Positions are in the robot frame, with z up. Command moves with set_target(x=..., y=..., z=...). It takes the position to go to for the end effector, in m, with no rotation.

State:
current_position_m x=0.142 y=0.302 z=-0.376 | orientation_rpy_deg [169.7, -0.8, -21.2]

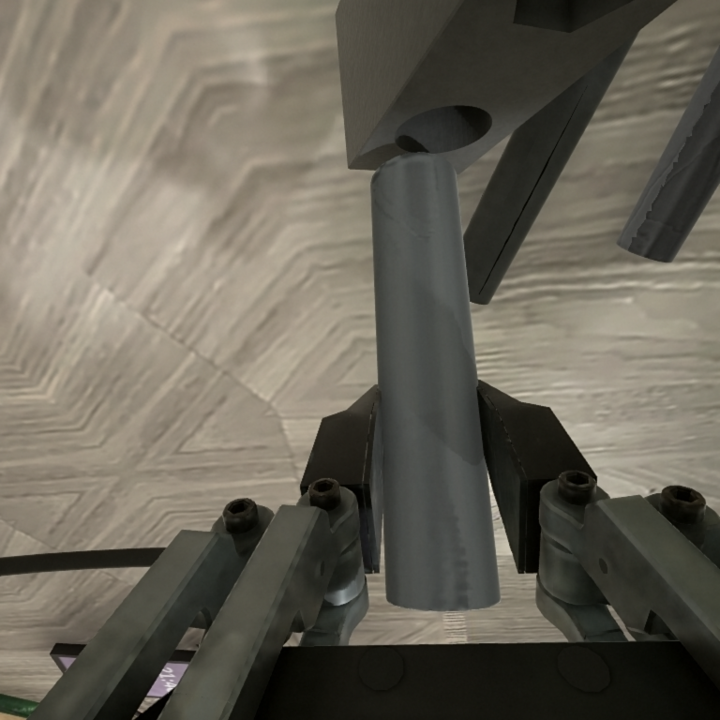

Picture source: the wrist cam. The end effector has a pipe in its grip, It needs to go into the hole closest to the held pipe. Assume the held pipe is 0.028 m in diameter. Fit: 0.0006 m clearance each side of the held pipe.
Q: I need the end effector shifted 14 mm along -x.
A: set_target(x=0.128, y=0.302, z=-0.376)
